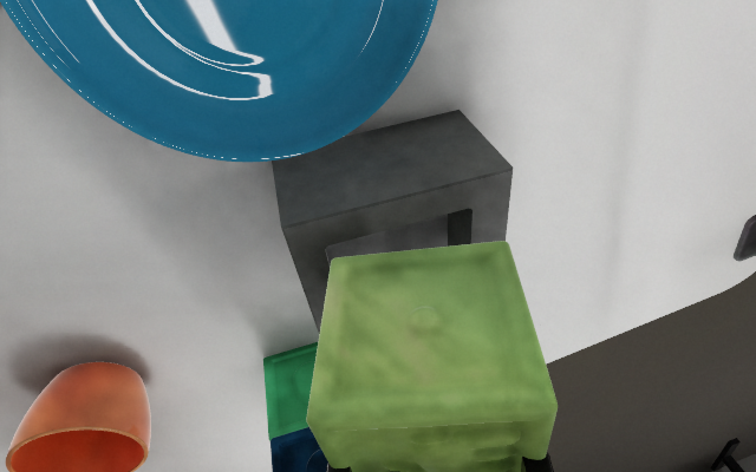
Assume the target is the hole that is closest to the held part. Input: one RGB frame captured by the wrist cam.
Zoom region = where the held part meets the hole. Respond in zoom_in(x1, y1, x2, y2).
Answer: zoom_in(190, 2, 660, 472)
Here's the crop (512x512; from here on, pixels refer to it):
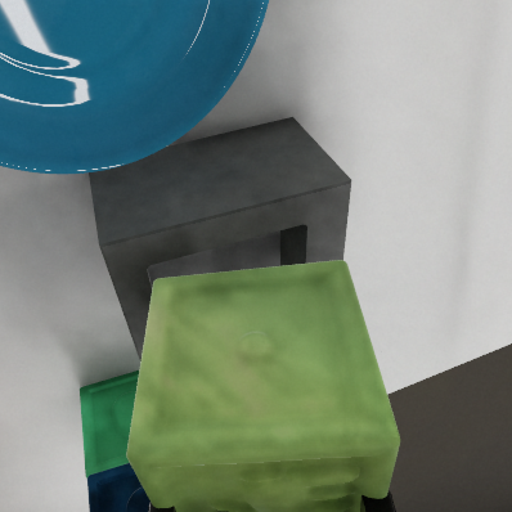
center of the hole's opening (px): [234, 300]
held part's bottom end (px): [255, 328]
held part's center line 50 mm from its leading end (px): [266, 491]
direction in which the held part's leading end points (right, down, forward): [0.03, -0.66, 0.75]
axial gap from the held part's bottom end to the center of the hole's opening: 24 mm
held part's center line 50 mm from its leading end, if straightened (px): [323, 484]
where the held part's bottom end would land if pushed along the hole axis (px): [232, 277]
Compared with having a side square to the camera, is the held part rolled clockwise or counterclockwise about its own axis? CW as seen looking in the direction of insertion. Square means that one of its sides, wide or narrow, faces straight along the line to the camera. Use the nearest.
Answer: counterclockwise
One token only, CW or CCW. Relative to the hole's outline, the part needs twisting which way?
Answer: CW
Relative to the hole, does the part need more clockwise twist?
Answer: Yes.
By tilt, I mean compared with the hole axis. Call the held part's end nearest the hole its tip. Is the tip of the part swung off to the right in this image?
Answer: Yes.
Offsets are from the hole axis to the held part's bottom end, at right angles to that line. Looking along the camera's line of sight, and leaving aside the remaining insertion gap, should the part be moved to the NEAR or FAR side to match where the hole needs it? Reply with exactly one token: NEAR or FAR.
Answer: FAR
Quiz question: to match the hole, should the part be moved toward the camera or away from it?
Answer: Away from it
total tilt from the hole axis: 16 degrees
